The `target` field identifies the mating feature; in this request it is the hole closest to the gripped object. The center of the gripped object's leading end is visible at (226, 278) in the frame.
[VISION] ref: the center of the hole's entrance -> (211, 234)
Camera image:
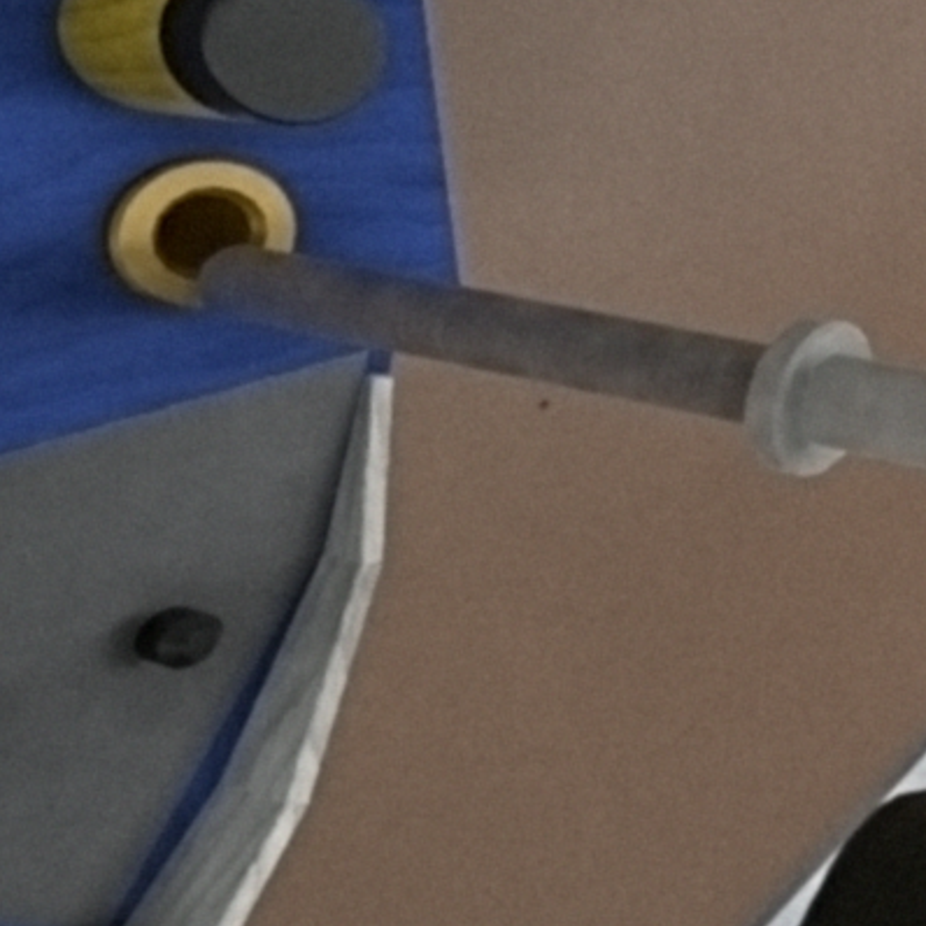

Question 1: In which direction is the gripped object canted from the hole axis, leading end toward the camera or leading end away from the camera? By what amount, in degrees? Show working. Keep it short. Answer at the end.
If it were straight, the gripped object would be seen about 31° from end-on
It's seen about 36° from end-on
Its rear end leans 36 - 31 = 5° away from the camera, so its leading end points toward the camera
Answer: 5 degrees toward
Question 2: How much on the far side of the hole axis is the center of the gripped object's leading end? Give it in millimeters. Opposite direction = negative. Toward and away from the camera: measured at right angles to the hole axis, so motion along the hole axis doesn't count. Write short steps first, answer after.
Leading end at (226, 278), hole at (211, 234)
Gap along the axis ≈ 2.3 mm
Pushed straight in, it lands at (211, 275)
Its miss has a component of 14.0 px away from the camera
Scale that way ≈ 10.64 px/mm
Offset = 14.0 / 10.64 = 1.3 mm
Answer: 1.3
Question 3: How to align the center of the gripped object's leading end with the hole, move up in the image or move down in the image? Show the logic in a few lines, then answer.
Leading end at (226, 278), hole at (211, 234)
Gap along the axis ≈ 2.3 mm
Pushed straight in, it lands at (211, 275)
Its miss has a component of 41.8 px down in the image
Scale that way ≈ 9.34 px/mm
Offset = 41.8 / 9.34 = 4.5 mm
Answer: up
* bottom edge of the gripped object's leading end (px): (214, 311)
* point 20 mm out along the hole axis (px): (340, 253)
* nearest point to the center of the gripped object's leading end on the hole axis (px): (225, 236)
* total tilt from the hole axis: 5 degrees
